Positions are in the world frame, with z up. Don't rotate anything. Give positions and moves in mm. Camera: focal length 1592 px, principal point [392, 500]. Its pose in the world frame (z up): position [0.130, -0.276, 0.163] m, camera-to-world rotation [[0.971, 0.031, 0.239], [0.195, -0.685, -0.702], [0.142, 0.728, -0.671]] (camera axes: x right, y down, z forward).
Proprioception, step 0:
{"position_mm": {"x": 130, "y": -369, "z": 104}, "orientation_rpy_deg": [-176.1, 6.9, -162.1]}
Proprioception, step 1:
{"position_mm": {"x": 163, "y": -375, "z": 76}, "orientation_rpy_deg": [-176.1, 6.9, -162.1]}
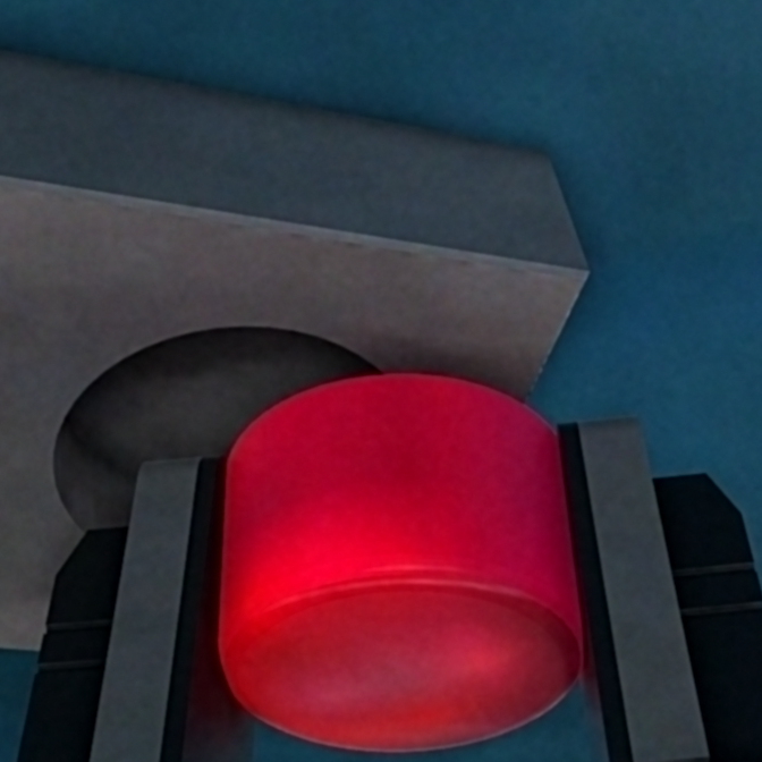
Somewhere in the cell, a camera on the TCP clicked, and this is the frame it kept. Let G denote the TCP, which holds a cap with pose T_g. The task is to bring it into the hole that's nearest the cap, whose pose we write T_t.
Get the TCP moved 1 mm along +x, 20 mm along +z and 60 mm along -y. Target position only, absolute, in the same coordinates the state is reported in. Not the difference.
{"x": 164, "y": -435, "z": 96}
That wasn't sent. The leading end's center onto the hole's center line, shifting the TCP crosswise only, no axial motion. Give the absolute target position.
{"x": 150, "y": -378, "z": 76}
